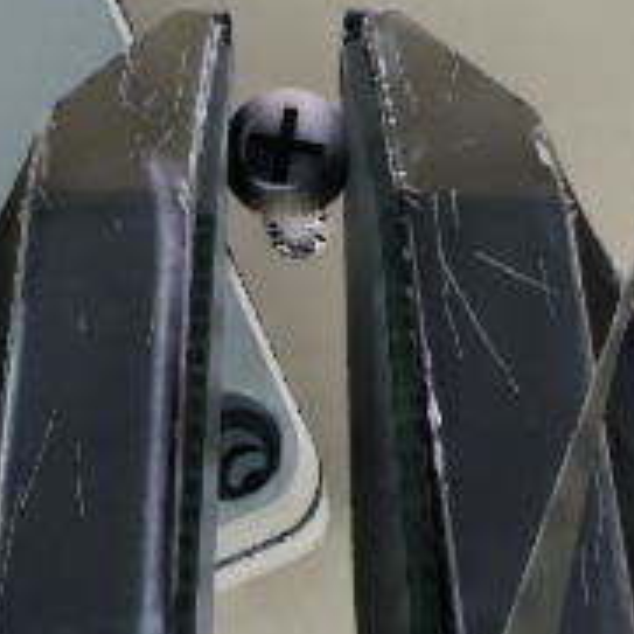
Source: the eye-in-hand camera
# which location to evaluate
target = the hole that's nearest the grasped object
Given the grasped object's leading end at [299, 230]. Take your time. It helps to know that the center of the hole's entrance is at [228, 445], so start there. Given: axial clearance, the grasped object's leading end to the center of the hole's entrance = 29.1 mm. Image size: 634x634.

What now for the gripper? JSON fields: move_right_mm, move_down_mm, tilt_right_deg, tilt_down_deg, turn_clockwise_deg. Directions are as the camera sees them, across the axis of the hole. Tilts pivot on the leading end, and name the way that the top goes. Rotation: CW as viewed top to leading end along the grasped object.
{"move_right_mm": -6.8, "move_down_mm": 10.7, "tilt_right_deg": -1, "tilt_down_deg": -1, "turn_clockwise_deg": 0}
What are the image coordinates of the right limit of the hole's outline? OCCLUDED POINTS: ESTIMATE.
[281, 445]
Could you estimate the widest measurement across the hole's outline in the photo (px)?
108 px
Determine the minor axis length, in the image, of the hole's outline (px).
105 px
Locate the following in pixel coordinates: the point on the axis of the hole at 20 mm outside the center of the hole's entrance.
[205, 414]
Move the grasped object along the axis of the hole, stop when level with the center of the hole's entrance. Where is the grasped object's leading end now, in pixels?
[315, 306]
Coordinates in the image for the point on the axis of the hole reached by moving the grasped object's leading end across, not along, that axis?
[193, 397]
